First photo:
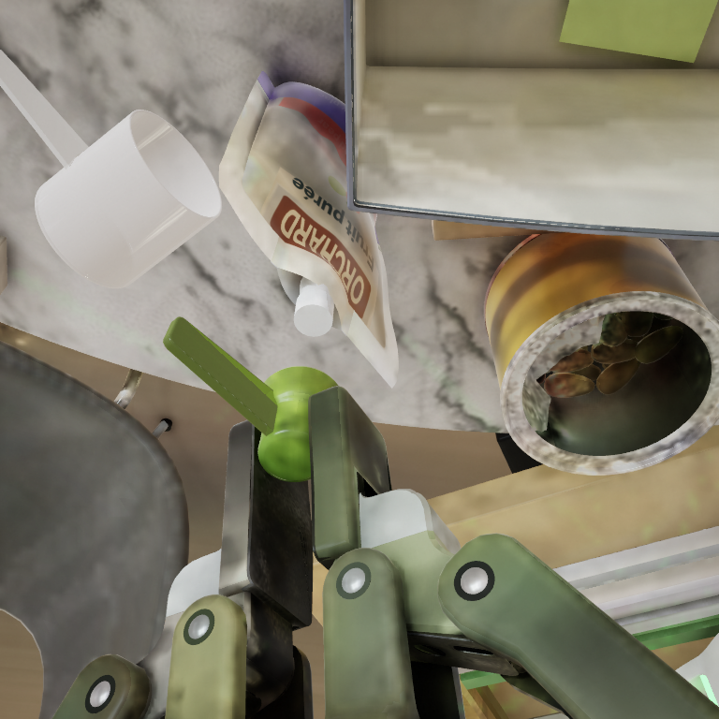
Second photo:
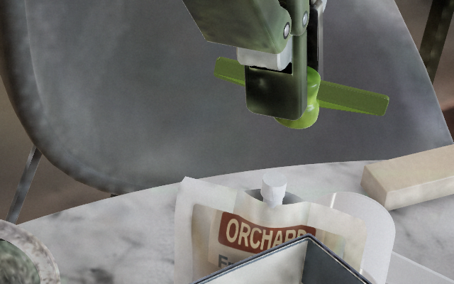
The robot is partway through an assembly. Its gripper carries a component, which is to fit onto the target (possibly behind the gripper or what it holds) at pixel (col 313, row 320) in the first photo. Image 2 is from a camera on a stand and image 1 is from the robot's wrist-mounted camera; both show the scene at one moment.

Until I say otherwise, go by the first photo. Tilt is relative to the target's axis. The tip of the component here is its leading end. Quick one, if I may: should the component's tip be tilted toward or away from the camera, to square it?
Toward
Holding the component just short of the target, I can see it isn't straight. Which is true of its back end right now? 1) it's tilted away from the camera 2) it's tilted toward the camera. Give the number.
2
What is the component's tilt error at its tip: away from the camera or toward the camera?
The tip is off by 5° away from the camera.
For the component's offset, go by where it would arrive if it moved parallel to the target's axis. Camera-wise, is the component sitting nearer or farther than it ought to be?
nearer
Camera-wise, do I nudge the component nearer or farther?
farther
